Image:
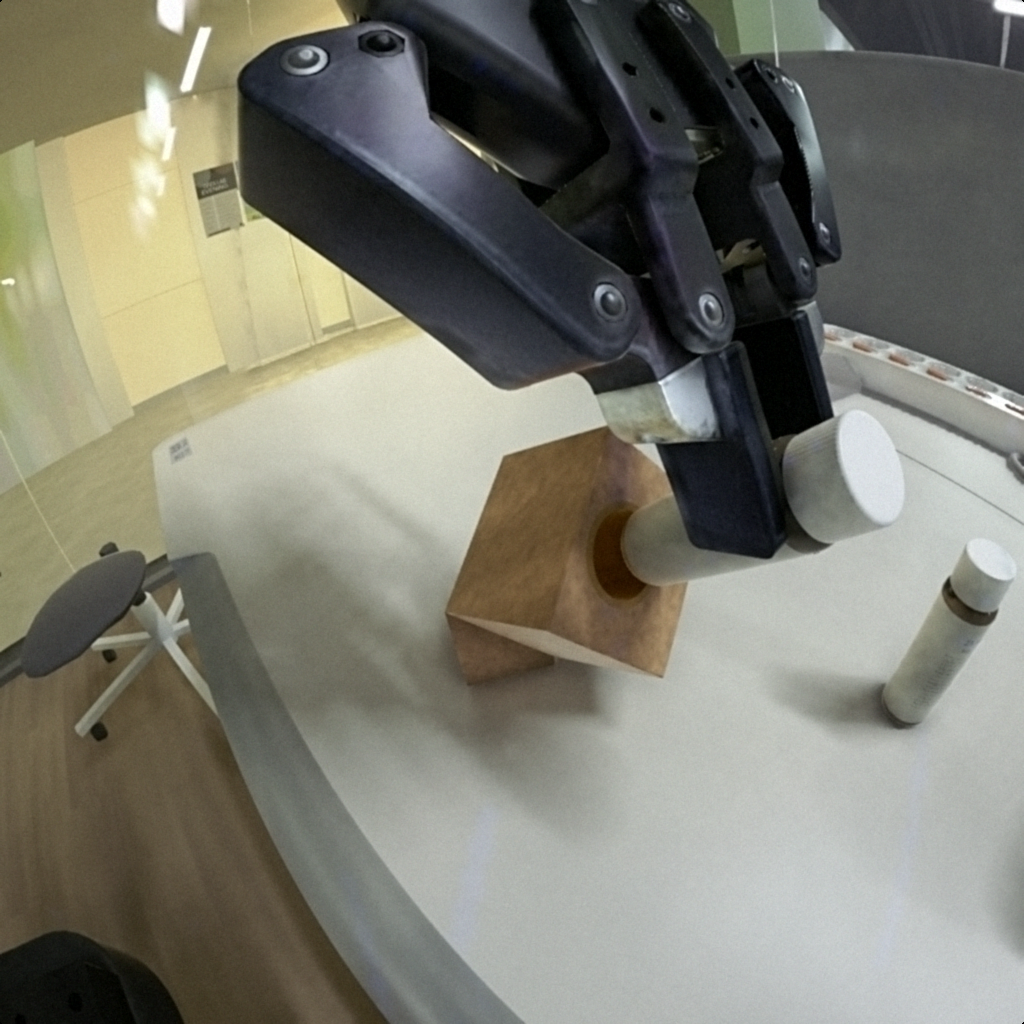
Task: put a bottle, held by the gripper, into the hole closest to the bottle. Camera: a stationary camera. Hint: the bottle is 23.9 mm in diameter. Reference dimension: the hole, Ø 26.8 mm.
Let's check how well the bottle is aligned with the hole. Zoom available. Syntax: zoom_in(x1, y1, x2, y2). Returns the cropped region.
zoom_in(480, 330, 1000, 850)
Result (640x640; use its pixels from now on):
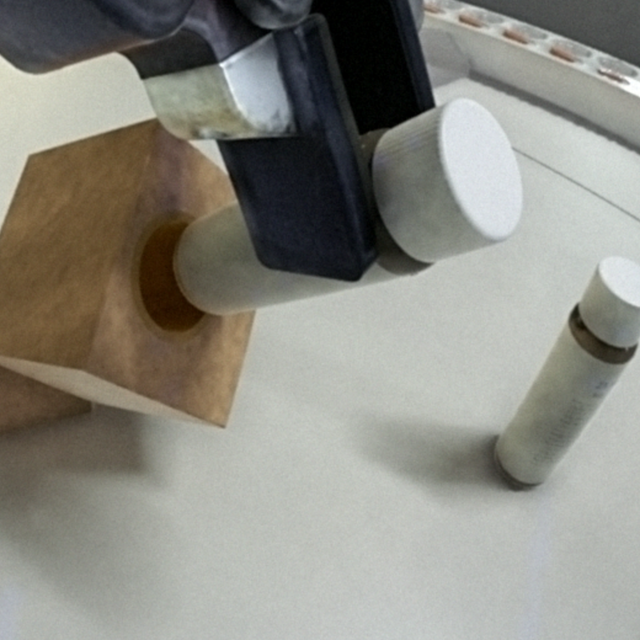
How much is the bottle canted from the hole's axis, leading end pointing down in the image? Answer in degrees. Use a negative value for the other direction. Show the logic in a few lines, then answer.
Leading end at (214, 266)
50 mm back along its center line: (359, 215)
If it were straight, that would be at (412, 256)
The difference has a component of 40.5 px up in the image
At about 5.58 px/mm, that's 40.5 / 5.58 = 7.3 mm
Its back end leans asin(7.3 / 50) = 8° that way, so its leading end points down in the image
Answer: 8
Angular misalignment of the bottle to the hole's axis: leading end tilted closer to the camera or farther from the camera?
Farther
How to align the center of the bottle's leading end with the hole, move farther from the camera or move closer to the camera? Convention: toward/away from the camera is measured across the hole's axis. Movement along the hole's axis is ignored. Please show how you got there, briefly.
Leading end at (214, 266), hole at (178, 276)
Gap along the axis ≈ 6.2 mm
Pushed straight in, it lands at (194, 267)
Its miss has a component of 16.0 px farther from the camera
Scale that way ≈ 2.7 px/mm
Offset = 16.0 / 2.7 = 5.9 mm
Answer: Closer
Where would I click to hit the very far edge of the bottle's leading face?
(253, 262)
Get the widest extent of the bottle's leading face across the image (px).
97
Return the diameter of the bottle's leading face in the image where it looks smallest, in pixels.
81
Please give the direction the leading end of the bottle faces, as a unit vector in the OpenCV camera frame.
[-0.26, 0.23, 0.94]
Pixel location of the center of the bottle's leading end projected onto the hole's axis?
(198, 276)
